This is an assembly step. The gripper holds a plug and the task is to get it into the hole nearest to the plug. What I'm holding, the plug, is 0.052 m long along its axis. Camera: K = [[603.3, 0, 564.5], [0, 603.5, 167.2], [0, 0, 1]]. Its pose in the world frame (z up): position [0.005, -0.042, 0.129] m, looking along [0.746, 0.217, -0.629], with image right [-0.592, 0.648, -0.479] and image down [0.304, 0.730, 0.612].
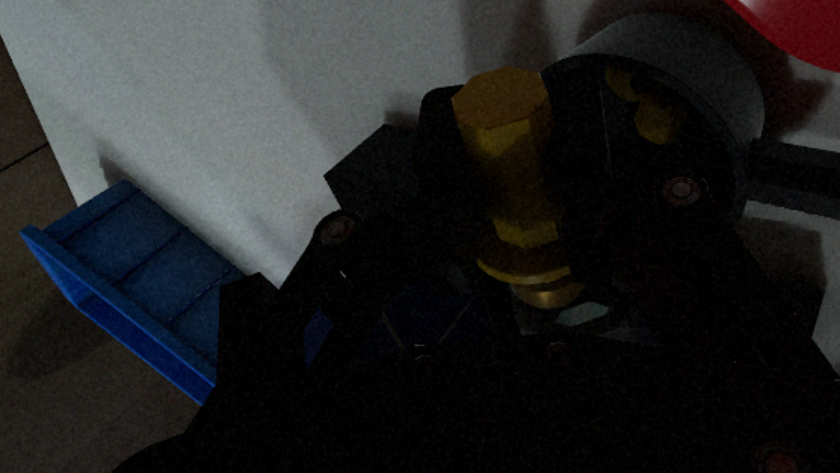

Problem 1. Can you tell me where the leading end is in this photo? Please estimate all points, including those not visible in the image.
(552, 280)

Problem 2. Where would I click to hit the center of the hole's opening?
(574, 285)

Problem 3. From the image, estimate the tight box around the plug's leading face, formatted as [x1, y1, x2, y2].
[517, 251, 588, 311]

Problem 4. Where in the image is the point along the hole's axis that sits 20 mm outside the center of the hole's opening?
(558, 221)

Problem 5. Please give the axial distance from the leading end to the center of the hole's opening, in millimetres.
4 mm

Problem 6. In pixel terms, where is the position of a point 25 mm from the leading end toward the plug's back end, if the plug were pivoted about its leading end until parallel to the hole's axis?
(528, 196)

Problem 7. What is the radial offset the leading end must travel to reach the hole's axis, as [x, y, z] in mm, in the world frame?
[-2.5, 1.8, -3.1]

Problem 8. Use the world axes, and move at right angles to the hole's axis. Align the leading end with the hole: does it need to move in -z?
yes

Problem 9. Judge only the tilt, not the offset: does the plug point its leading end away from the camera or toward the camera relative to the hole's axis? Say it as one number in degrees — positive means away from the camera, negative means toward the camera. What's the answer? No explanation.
6

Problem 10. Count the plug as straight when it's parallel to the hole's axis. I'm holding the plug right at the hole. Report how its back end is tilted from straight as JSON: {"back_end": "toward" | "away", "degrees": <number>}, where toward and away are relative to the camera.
{"back_end": "toward", "degrees": 6}

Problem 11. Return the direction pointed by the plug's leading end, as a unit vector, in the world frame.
[0.64, 0.76, -0.08]

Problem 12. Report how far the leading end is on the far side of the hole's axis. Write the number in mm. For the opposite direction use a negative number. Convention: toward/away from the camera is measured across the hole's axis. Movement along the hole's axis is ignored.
0
